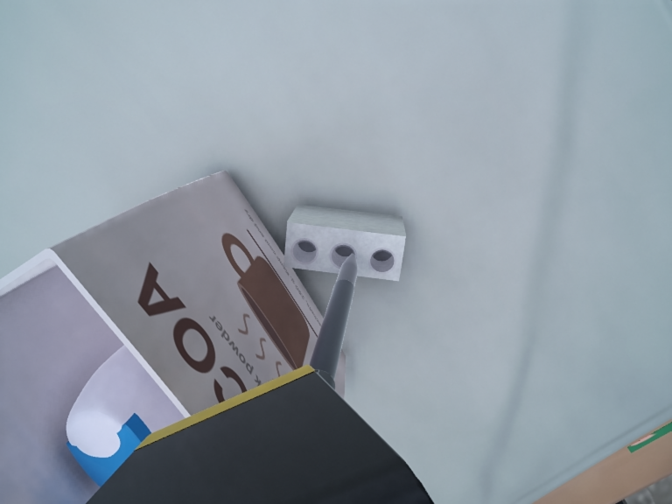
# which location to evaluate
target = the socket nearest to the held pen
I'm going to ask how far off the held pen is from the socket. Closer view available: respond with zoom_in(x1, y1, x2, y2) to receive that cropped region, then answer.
zoom_in(310, 210, 410, 310)
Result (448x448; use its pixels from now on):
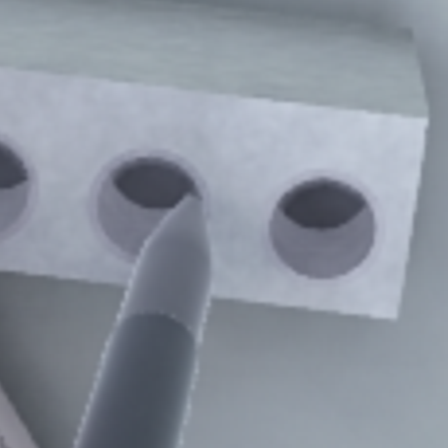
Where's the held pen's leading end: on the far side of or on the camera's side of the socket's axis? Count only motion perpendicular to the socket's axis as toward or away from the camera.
Camera's side
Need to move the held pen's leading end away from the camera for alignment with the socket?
Yes
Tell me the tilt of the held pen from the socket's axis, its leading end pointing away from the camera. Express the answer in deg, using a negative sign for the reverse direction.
-3
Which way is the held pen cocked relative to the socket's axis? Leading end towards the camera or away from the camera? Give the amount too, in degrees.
3° towards
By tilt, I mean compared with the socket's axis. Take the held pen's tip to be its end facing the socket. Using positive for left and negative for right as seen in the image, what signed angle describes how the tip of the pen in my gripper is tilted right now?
-3°
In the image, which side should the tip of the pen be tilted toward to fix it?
Left
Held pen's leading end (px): (195, 192)
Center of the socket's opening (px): (149, 207)
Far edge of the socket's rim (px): (142, 257)
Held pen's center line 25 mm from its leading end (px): (172, 281)
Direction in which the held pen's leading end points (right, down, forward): [0.13, -0.35, 0.93]
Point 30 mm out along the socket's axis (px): (131, 306)
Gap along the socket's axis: 1 mm
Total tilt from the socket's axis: 4°
